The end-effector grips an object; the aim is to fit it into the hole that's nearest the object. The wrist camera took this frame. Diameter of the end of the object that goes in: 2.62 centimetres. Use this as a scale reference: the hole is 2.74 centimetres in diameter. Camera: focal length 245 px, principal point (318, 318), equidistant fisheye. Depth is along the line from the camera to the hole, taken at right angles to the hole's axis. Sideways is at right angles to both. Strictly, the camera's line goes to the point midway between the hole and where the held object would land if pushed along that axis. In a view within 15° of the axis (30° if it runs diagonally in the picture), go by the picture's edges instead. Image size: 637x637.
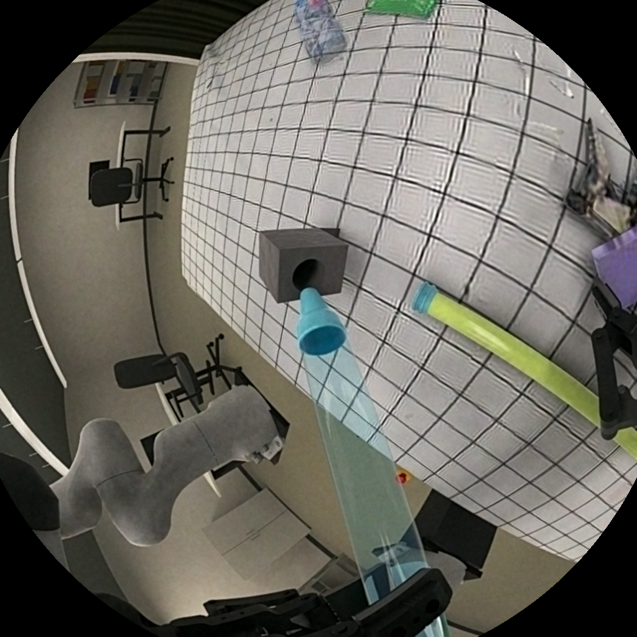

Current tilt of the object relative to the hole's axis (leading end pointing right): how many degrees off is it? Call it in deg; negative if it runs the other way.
17
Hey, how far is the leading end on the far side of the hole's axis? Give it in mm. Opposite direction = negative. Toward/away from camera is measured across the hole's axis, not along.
5
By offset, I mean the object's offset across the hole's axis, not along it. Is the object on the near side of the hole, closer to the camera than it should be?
No
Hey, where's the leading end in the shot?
(308, 293)
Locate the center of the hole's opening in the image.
(309, 275)
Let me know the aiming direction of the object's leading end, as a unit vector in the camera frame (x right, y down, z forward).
[-0.23, -0.72, 0.66]
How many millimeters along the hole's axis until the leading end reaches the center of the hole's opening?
9 mm
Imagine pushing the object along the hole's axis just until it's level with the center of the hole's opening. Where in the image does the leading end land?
(303, 288)
